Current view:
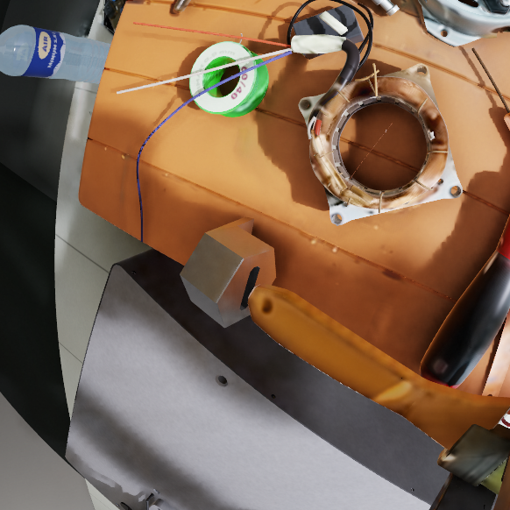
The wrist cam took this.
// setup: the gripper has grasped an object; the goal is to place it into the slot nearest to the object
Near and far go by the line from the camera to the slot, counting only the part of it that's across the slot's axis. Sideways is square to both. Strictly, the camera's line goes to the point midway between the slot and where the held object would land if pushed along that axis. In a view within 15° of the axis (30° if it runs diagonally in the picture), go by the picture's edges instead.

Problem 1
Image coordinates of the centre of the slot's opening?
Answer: [249, 289]
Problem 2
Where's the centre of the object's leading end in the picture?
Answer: [250, 294]
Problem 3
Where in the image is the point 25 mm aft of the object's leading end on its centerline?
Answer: [292, 323]
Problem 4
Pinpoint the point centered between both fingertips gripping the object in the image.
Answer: [508, 453]
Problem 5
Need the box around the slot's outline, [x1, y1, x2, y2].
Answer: [240, 266, 259, 310]
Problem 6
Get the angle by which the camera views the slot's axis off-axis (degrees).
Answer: 63.5
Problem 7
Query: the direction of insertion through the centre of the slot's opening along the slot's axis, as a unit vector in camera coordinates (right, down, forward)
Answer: [-0.81, -0.46, 0.37]
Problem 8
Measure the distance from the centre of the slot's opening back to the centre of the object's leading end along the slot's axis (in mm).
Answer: 8.7
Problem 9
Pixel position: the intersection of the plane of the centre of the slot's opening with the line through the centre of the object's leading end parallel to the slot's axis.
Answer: [237, 284]
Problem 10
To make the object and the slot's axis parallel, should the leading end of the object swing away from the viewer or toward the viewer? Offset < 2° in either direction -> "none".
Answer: none
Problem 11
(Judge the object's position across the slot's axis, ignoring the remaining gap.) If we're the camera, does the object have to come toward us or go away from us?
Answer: away from us
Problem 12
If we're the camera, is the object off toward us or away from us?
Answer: toward us
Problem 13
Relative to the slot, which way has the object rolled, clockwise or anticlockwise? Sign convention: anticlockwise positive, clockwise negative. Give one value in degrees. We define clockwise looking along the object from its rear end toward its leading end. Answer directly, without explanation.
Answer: +1.3
